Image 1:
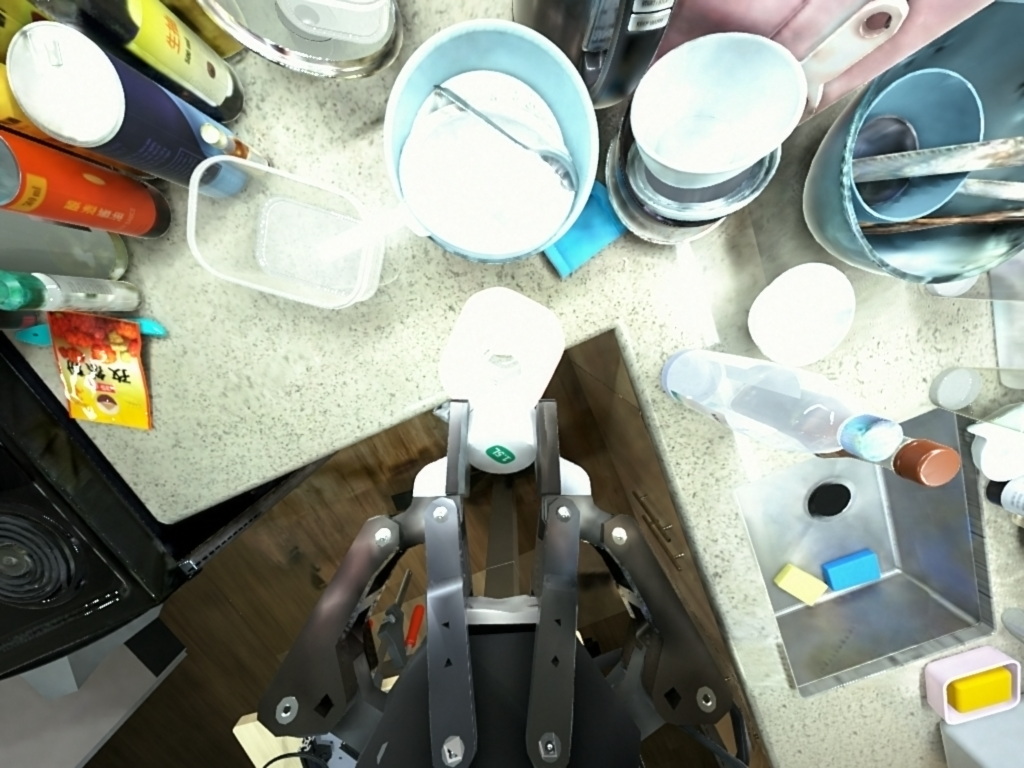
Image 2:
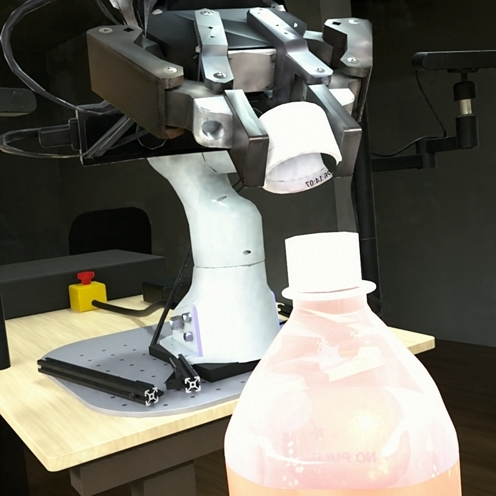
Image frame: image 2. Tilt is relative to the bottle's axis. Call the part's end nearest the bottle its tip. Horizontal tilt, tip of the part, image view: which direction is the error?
Right
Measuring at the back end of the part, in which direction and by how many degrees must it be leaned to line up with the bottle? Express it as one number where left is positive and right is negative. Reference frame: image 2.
-10°
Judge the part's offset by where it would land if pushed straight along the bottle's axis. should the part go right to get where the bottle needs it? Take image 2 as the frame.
yes
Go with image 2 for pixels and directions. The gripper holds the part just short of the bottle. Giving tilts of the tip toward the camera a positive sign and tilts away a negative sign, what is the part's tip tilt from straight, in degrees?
+27°
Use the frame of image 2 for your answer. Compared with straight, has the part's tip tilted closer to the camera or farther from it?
Closer to the camera.
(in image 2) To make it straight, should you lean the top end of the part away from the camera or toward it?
toward
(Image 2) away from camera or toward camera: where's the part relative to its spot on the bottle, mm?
away from camera, 14 mm
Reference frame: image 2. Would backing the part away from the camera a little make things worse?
Yes
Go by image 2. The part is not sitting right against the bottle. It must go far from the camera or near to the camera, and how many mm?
Near to the camera, by 14 mm.
